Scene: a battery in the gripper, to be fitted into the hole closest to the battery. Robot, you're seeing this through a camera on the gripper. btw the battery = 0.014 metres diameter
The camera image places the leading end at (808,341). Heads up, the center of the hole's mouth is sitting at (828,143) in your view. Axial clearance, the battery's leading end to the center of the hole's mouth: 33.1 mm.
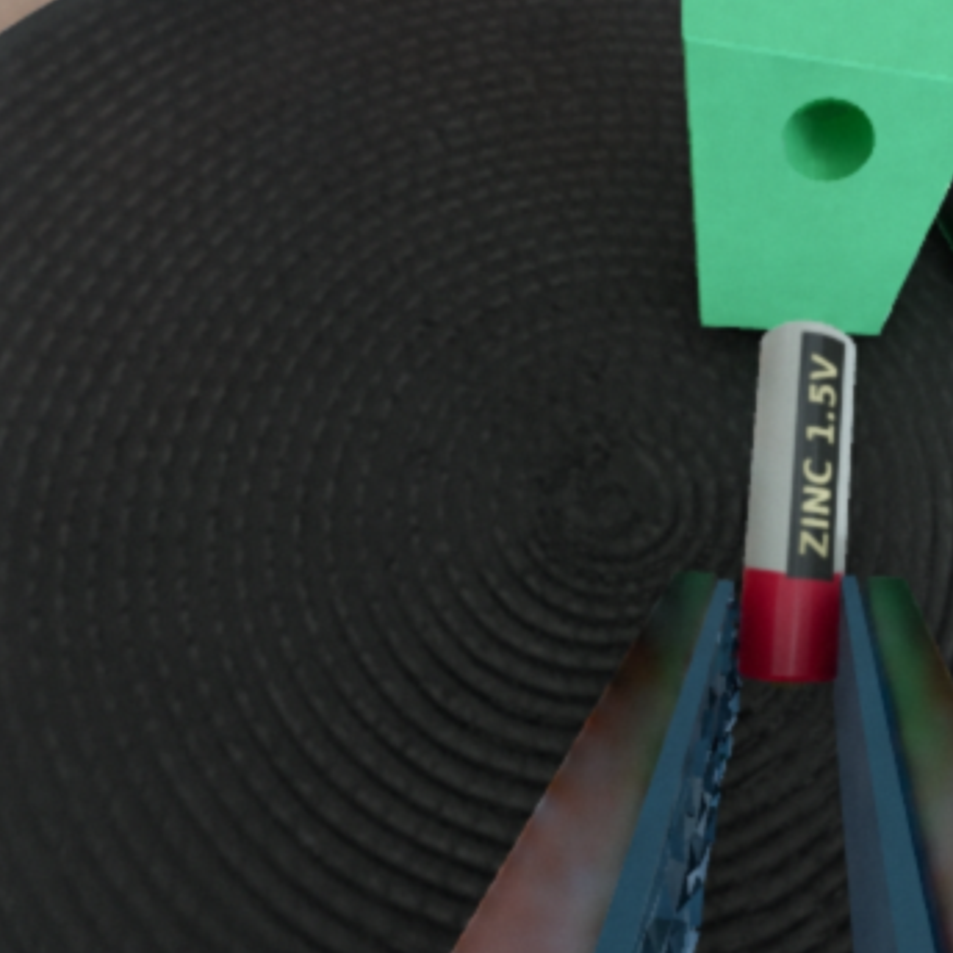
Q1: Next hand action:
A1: Tilt the battery's rear end 7° right, pivoting on its leading end. Move the battery 5.0 mm right and 1.7 mm to the near side. Then push it straight in.
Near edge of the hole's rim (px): (826,97)
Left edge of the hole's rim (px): (781,146)
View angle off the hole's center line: 44°
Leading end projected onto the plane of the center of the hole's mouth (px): (797,154)
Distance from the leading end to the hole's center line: 5.3 mm
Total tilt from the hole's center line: 7°
